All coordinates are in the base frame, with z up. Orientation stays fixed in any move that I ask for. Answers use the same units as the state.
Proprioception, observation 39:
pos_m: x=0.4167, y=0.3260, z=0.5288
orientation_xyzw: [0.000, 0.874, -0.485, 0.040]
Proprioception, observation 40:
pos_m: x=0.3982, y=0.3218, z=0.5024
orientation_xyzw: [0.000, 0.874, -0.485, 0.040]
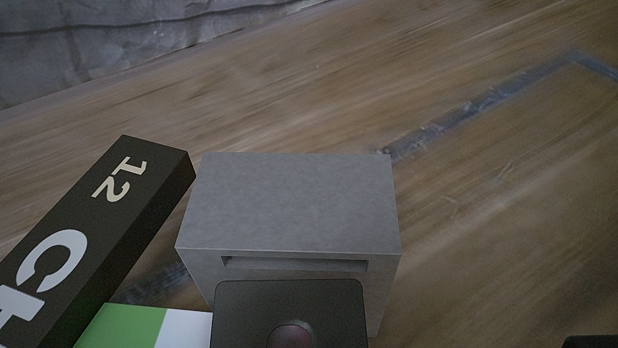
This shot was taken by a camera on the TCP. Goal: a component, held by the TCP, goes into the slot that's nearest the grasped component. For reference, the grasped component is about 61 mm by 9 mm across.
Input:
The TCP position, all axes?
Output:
x=0.3982, y=0.3218, z=0.5024

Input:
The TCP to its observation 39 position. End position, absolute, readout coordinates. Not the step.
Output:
x=0.4167, y=0.3260, z=0.5288
